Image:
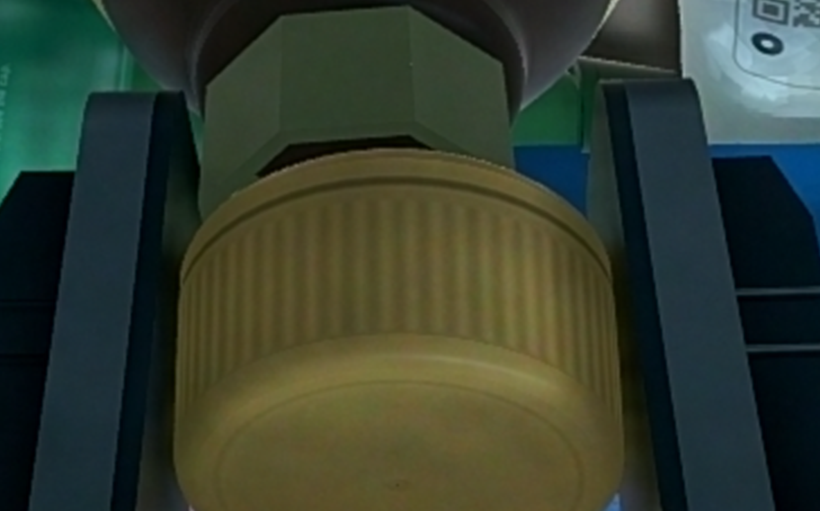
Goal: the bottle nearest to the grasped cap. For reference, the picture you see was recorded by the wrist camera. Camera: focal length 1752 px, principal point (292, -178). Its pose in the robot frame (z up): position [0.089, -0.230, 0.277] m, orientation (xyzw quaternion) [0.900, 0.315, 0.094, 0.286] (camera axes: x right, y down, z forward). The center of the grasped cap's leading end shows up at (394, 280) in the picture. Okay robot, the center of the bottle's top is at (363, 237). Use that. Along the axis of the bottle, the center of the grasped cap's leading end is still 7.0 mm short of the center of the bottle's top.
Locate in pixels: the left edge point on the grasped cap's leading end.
(181, 283)
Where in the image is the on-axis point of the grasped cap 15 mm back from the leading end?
(399, 466)
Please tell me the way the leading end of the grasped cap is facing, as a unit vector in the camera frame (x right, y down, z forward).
[0.03, -0.63, 0.77]
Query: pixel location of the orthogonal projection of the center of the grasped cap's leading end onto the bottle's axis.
(365, 309)
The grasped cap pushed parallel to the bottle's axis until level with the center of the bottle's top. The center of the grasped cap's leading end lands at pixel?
(391, 209)
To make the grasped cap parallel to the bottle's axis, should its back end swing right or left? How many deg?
Right, 1°
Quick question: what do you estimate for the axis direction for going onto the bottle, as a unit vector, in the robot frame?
[0.00, 0.00, -1.00]
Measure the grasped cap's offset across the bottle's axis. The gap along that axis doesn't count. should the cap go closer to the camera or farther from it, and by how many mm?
farther from the camera, 3.1 mm
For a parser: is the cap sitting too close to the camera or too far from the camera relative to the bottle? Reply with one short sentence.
It is too close to the camera.
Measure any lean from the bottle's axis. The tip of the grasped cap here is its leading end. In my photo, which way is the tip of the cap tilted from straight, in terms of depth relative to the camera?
Toward the camera
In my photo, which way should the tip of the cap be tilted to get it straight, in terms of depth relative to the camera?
Away from the camera
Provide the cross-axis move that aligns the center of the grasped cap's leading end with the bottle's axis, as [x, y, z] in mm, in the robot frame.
[0.4, -3.8, 0.0]
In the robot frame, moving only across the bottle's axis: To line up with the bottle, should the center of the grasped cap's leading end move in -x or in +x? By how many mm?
+x, 0.4 mm
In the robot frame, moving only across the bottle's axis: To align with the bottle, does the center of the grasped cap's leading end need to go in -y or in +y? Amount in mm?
-y, 3.8 mm
